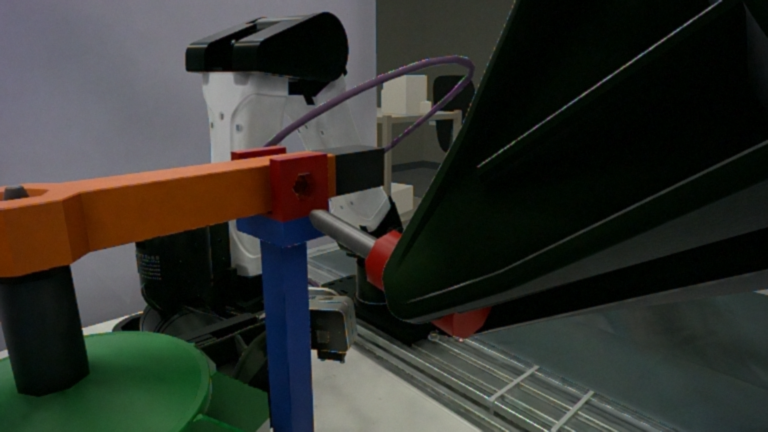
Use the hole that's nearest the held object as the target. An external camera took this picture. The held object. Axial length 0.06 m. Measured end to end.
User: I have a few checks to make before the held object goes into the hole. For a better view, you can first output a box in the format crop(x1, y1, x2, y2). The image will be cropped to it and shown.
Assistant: crop(290, 140, 430, 280)
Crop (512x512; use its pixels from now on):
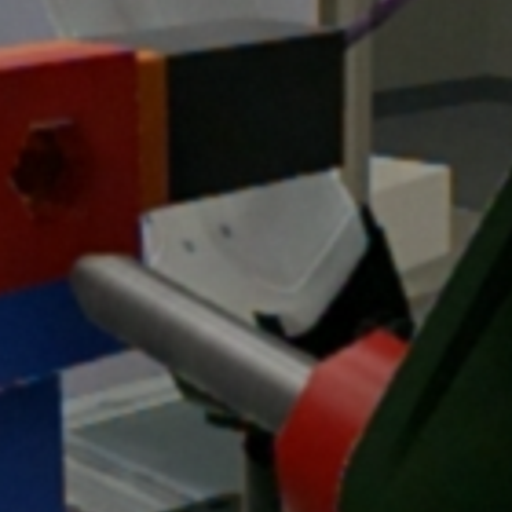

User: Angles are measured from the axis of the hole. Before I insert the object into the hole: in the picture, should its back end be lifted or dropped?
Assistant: Lifted

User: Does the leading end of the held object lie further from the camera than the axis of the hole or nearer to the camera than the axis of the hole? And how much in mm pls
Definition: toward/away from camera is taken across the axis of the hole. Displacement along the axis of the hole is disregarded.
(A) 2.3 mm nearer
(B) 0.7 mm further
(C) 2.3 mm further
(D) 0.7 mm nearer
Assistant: C

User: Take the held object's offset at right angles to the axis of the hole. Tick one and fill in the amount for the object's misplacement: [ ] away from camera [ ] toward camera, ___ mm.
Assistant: Away from camera, 2.3 mm

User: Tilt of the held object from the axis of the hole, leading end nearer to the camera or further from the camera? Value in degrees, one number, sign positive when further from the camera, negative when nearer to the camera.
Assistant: 1

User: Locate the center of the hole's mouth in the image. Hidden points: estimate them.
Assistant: (57, 171)

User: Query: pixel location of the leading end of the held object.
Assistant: (84, 273)

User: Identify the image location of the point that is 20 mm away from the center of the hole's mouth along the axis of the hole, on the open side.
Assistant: (229, 211)

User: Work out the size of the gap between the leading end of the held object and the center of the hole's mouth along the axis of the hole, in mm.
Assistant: 3.7

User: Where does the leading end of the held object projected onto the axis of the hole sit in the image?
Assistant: (87, 178)

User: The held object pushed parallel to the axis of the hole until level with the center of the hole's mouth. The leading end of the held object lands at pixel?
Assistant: (55, 265)

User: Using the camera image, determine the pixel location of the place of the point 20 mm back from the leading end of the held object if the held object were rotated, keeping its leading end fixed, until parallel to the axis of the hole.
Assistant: (260, 324)
